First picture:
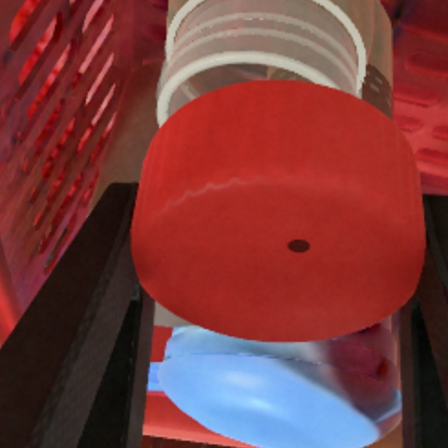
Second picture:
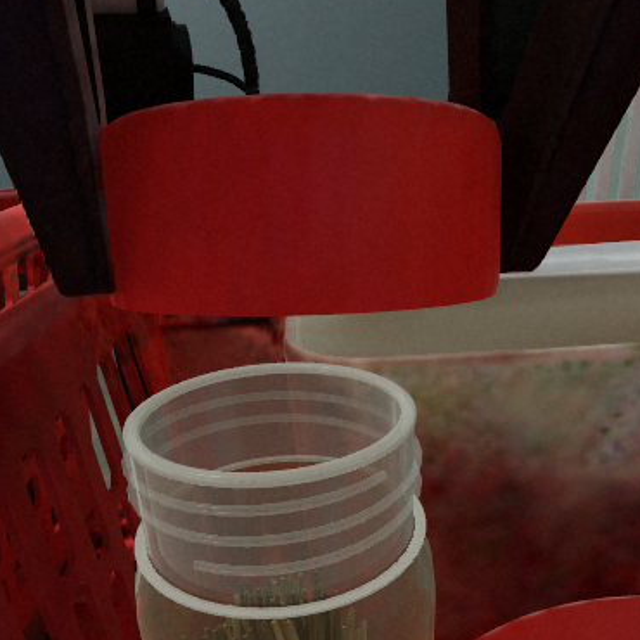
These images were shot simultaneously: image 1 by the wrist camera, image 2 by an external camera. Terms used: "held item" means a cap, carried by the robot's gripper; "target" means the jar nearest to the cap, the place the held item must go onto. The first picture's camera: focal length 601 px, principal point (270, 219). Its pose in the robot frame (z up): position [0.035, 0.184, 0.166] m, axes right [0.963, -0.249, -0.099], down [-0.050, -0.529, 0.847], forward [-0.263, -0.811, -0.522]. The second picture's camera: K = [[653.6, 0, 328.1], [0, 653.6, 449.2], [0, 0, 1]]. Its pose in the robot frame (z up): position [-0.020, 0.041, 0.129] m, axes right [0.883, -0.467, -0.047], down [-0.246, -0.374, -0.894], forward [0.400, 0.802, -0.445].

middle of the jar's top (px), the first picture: (255, 131)
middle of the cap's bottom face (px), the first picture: (280, 188)
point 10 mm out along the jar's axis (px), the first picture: (248, 178)
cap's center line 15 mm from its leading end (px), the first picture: (276, 266)
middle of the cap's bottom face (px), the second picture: (305, 293)
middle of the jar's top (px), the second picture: (270, 407)
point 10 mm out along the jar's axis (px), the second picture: (262, 325)
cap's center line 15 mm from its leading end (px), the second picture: (300, 149)
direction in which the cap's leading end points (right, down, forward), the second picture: [0.02, 0.95, 0.32]
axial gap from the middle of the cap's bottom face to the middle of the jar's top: 12.7 mm
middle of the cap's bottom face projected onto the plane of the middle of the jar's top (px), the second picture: (311, 396)
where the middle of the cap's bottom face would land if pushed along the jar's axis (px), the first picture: (287, 126)
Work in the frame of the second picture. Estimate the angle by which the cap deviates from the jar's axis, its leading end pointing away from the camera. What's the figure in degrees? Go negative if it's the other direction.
-8
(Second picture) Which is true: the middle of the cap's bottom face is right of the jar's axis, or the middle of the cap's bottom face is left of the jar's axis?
right
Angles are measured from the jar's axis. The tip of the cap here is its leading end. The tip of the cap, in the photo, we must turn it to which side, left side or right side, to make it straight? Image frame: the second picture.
right
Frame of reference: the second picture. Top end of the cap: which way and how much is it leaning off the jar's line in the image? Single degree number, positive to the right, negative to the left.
2°
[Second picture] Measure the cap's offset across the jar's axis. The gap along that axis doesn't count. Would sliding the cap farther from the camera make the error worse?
Yes
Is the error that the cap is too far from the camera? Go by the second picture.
Yes
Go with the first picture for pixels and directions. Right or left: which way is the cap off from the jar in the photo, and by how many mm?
Right, 5.2 mm
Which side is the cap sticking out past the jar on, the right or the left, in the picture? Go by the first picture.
right
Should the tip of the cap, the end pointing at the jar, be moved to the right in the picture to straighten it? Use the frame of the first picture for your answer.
Yes
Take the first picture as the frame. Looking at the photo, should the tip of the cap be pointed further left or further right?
It should be pointed further right.
